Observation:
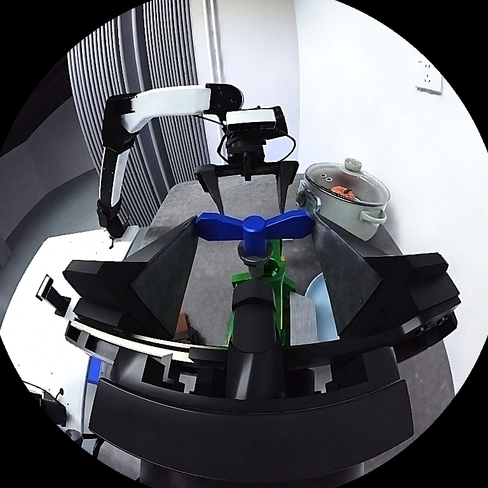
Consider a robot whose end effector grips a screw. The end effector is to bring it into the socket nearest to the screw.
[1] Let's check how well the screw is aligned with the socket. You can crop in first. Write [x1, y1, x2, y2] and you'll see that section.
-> [210, 220, 310, 320]
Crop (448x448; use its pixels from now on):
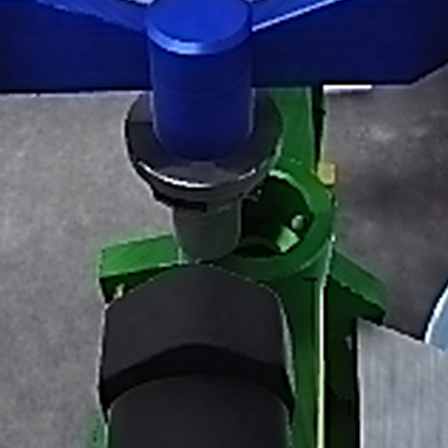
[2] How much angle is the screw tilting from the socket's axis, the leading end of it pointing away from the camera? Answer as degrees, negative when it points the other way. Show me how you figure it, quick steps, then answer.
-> If it were straight, the screw would be seen about 35° from end-on
It's seen about 34° from end-on
Its top leans 35 - 34 = 1° toward the camera, so its leading end points away from the camera
=> 1
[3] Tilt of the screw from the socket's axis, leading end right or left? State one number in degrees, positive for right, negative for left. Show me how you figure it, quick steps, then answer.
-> Leading end at (207, 236)
50 mm back along its center line: (199, 24)
If it were straight, that would be at (199, 20)
The difference has a component of 0.5 px right
At about 7.43 px/mm, that's 0.5 / 7.43 = 0.1 mm
Its top leans asin(0.1 / 50) = 0° that way
=> 0
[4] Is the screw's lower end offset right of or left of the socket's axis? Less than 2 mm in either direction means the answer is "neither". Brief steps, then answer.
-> Leading end at (207, 236), socket at (256, 211)
Gap along the axis ≈ 0.7 mm
Pushed straight in, it lands at (207, 238)
Its miss has a component of 48.5 px left
Scale that way ≈ 5.45 px/mm
Offset = 48.5 / 5.45 = 8.9 mm
=> Left
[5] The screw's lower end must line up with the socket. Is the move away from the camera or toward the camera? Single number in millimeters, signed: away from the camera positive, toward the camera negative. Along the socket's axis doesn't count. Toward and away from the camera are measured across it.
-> 6.3
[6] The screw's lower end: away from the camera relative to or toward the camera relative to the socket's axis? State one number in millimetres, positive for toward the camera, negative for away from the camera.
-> 6.3
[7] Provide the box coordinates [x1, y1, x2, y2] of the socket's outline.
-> [202, 170, 309, 255]
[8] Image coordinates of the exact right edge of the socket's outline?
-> (310, 210)
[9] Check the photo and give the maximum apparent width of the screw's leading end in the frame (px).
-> 66 px
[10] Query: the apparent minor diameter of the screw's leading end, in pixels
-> 54 px
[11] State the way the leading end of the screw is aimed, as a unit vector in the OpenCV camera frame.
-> [0.07, 0.69, 0.72]
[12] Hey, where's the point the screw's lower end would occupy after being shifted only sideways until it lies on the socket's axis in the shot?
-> (256, 208)
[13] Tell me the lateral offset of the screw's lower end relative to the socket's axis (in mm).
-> 10.9 mm
